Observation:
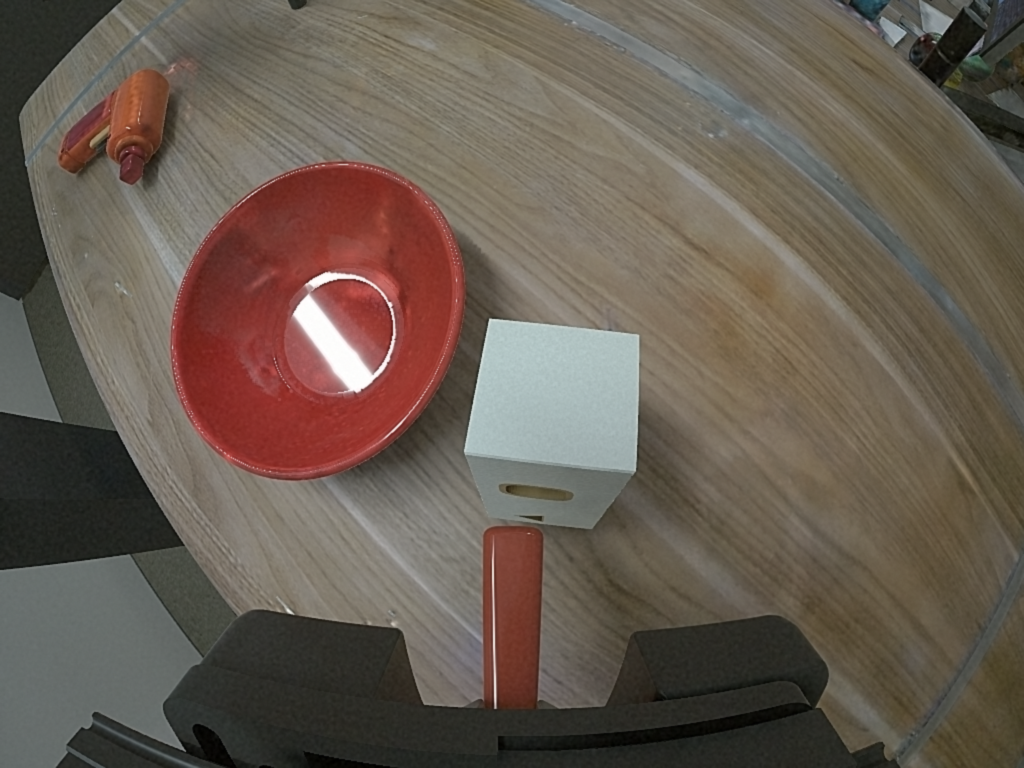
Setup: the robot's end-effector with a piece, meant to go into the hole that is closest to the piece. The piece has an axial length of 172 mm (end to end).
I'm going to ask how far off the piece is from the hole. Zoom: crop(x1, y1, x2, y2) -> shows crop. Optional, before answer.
crop(390, 430, 710, 750)
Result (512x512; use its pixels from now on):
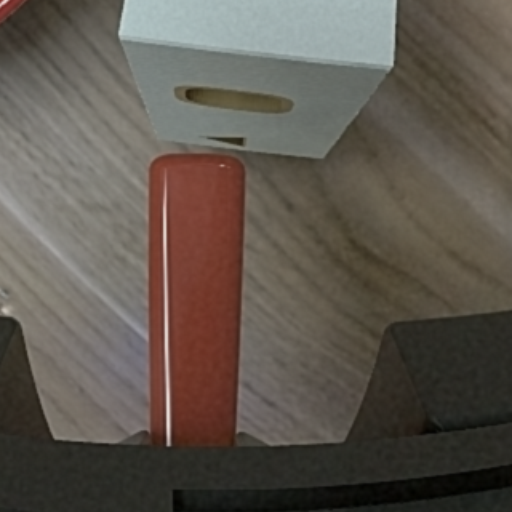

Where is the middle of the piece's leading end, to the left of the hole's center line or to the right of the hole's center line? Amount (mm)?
5.9 mm left

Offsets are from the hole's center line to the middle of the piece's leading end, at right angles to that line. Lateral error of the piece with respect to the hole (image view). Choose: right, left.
Left

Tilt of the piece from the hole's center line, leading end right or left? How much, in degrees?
7° left

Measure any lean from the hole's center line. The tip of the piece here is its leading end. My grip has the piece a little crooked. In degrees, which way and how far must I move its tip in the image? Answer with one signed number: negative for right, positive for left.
-7°

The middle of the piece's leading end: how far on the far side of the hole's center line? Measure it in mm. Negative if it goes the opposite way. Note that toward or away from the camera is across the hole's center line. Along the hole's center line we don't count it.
-0.6

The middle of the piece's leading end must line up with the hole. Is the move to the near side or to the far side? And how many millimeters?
0.6 mm to the far side

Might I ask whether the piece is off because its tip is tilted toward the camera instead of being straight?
No

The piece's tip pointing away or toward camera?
away
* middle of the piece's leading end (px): (197, 155)
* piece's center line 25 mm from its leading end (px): (195, 273)
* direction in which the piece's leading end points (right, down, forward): [0.02, -0.87, 0.49]
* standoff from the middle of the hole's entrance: 13.0 mm
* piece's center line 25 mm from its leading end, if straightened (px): (181, 272)
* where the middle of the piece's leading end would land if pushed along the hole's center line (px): (206, 96)
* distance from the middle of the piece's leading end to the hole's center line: 6.0 mm
